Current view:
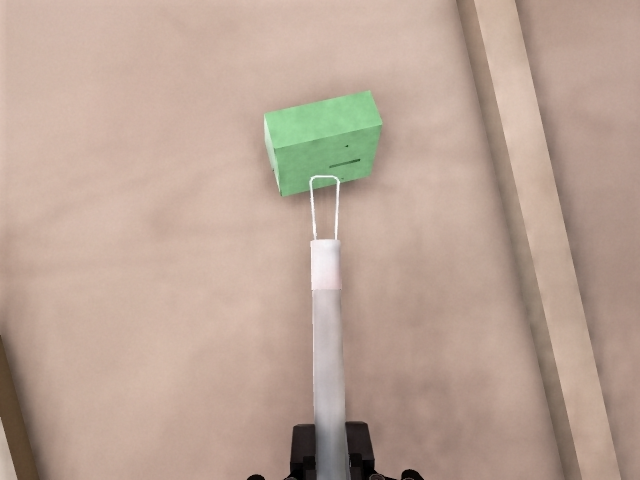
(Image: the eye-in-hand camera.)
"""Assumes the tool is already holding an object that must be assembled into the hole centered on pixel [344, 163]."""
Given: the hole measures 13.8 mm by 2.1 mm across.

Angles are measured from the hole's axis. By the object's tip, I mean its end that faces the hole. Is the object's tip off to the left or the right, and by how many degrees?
The right, 15°

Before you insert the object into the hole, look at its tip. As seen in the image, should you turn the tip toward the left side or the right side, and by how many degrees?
The left side, 15 degrees

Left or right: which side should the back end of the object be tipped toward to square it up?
Right

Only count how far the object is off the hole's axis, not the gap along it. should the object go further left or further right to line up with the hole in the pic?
further right

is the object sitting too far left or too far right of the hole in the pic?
too far left

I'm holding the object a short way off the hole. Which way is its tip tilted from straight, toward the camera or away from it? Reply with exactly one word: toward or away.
toward

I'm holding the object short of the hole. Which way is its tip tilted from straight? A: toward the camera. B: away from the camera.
A

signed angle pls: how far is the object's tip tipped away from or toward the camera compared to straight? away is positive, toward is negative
-7°
